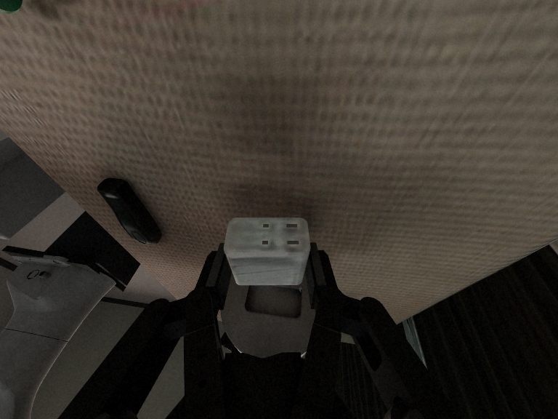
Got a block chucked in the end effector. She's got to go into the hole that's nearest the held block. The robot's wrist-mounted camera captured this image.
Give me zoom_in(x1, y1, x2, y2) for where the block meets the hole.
zoom_in(220, 220, 340, 340)
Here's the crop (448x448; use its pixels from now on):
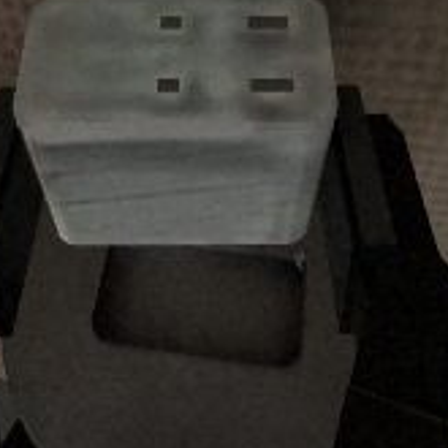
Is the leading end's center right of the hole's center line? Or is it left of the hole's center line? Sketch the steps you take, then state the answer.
Leading end at x=183, y=183, hole at x=201, y=292
Gap along the axis ≈ 69.2 mm
Pushed straight in, it lands at x=188, y=292
Its miss has a component of 13.4 px left
Scale that way ≈ 3.55 px/mm
Offset = 13.4 / 3.55 = 3.8 mm
Answer: left
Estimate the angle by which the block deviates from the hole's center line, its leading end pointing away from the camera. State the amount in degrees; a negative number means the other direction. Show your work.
Leading end at x=183, y=183
30 mm back along its center line: x=180, y=113
If it were straight, that would be at x=180, y=111
The difference has a component of 1.5 px toward the camera
At about 4.73 px/mm, that's 1.5 / 4.73 = 0.3 mm
Its rear end leans asin(0.3 / 30) = 1° that way, so its leading end points away from the camera
Answer: 1
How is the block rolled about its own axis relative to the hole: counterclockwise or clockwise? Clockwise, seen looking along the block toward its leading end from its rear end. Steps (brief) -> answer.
Across its leading end, its midline runs from x=62, y=183 to x=304, y=182
Matched to the hole, that would run from x=65, y=168 to x=304, y=198
So it's rolled about 8° counterclockwise
Answer: counterclockwise
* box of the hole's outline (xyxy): [86, 221, 307, 371]
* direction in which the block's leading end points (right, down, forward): [-0.01, 0.65, 0.76]
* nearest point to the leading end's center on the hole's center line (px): x=201, y=182
